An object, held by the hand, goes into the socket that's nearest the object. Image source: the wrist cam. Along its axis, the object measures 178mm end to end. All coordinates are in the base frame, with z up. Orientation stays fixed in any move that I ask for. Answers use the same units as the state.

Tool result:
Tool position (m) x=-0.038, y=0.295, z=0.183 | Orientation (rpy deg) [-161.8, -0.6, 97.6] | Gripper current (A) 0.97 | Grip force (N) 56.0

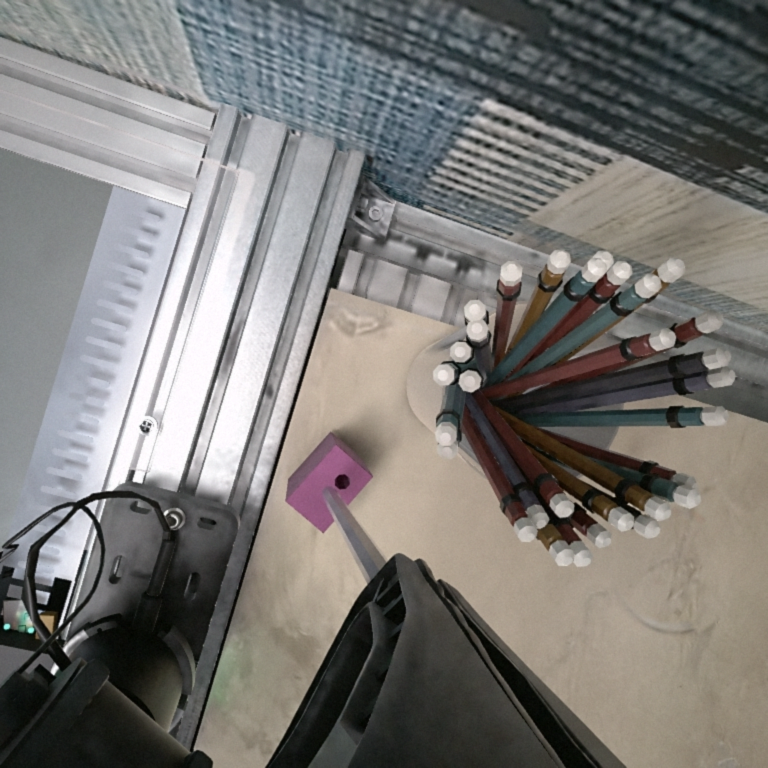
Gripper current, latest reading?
0.97 A
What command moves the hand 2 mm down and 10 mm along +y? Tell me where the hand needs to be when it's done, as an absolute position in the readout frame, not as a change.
x=-0.038, y=0.305, z=0.181
